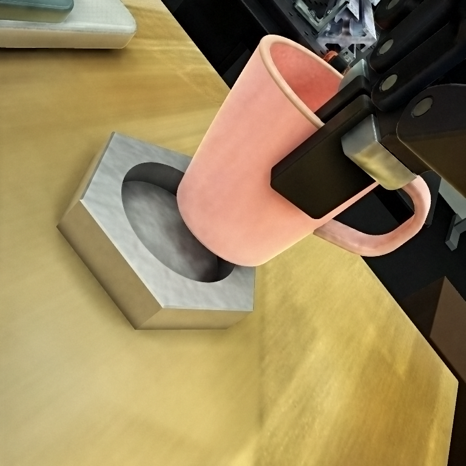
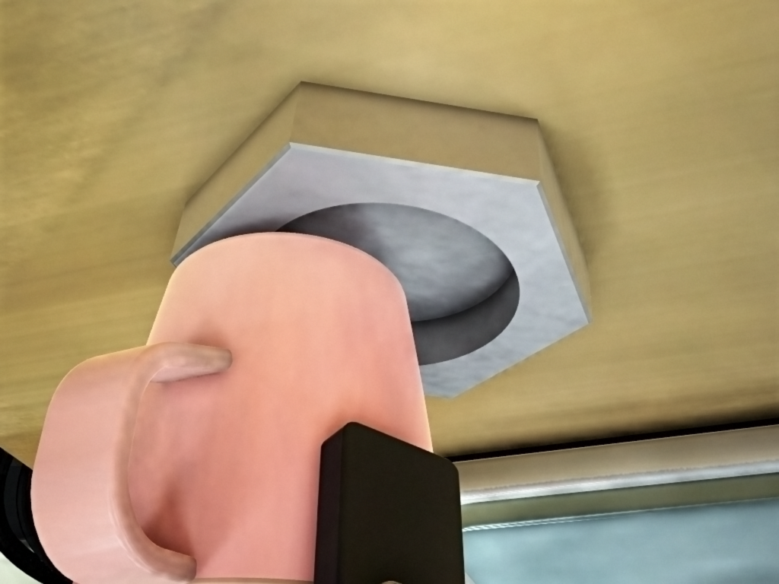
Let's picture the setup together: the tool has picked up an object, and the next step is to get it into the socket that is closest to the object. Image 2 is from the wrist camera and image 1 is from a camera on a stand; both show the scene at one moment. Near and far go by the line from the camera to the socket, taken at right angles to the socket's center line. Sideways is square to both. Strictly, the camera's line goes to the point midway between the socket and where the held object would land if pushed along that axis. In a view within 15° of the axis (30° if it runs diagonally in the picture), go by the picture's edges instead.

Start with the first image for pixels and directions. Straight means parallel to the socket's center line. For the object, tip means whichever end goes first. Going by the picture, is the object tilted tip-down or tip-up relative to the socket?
tip-down
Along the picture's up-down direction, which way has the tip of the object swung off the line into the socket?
Downward
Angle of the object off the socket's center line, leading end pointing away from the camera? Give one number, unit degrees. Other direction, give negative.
+1
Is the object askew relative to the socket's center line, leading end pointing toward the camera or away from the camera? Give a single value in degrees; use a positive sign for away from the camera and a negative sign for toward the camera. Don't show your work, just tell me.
+1
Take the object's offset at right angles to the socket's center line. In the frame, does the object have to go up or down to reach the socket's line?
It has to go up in the frame.
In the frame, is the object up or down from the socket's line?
It's down from the line in the frame.
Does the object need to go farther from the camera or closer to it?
Closer to the camera, by 15.7 mm.
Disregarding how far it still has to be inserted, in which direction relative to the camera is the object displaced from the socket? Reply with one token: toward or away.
away
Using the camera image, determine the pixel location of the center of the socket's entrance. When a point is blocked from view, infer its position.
(183, 219)
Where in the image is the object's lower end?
(224, 221)
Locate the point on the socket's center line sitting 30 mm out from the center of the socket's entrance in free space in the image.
(235, 172)
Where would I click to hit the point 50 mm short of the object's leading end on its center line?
(305, 133)
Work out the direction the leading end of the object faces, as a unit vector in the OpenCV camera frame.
[-0.58, 0.61, 0.54]
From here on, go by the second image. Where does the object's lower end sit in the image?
(288, 296)
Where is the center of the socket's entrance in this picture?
(384, 294)
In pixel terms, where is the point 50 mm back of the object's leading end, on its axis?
(270, 541)
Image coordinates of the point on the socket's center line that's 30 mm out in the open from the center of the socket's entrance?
(372, 422)
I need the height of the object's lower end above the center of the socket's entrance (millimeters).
3.9 mm
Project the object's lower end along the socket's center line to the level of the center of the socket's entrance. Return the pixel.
(291, 281)
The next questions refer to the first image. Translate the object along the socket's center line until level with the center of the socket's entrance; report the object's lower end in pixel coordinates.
(218, 226)
